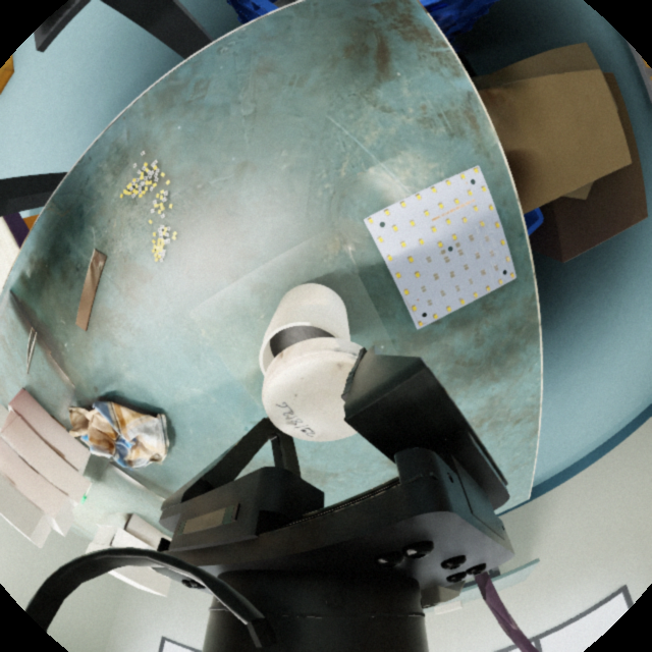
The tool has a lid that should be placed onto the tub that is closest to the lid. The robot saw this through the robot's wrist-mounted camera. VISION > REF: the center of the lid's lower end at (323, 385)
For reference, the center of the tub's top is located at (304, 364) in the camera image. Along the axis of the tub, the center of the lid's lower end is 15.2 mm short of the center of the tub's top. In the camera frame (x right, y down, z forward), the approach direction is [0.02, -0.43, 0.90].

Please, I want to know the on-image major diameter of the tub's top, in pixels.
92
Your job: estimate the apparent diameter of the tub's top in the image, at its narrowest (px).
77
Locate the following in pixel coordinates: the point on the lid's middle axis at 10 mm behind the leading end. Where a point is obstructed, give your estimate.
(324, 398)
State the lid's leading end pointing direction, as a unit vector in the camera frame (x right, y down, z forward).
[-0.08, -0.51, 0.85]
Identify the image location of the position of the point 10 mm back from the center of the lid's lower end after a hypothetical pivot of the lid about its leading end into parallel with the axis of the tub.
(322, 397)
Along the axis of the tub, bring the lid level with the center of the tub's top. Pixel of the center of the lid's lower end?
(323, 369)
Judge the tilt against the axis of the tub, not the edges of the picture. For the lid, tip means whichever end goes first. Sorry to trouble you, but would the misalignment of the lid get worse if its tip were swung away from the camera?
No
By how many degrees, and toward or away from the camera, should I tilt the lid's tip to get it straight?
4.7 degrees, away from the camera.
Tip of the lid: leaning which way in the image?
Left
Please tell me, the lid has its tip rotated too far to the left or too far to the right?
Too far to the left.
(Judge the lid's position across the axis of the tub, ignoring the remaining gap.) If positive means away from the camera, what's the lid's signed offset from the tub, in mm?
+2 mm
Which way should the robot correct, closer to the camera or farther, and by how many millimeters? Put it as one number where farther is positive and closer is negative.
-2 mm
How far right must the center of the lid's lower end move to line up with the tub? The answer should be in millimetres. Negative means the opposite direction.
-11
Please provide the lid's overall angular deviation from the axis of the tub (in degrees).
7.7
